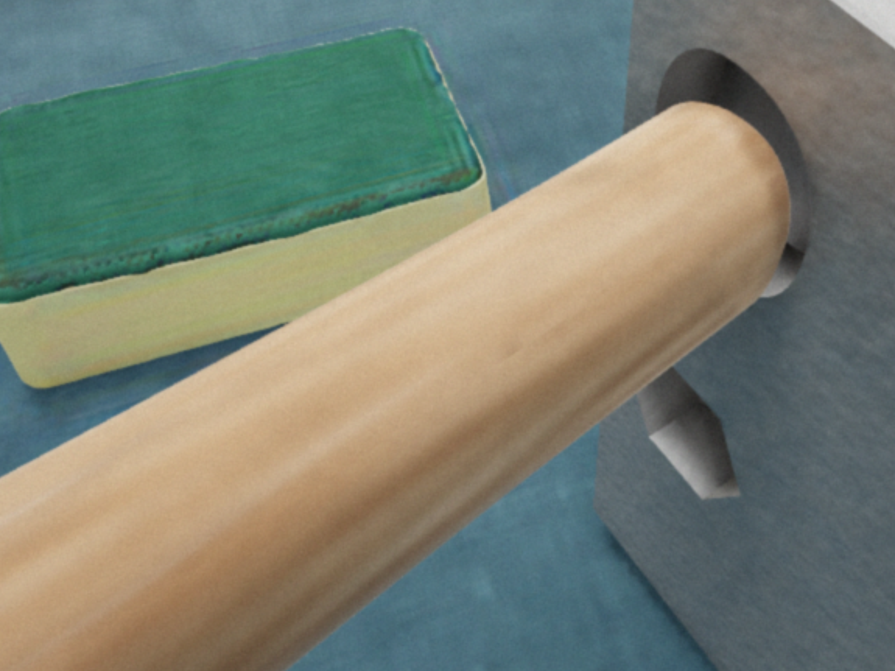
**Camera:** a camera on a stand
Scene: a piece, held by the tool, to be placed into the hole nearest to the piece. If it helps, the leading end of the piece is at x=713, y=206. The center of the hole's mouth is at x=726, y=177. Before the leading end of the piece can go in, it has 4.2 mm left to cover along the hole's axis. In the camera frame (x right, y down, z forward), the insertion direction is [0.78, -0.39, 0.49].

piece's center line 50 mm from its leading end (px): x=353, y=446
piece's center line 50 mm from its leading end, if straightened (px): x=292, y=438
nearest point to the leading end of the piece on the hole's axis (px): x=698, y=193
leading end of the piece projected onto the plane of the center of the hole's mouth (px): x=742, y=190
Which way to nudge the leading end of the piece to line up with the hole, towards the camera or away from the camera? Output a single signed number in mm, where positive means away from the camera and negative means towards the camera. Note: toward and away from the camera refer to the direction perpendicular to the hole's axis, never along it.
1.7
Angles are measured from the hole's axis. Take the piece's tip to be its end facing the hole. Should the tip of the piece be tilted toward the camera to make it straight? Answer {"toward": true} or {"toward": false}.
{"toward": true}
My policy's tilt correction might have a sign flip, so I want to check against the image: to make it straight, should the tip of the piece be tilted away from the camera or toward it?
The tip should be tilted toward the camera.
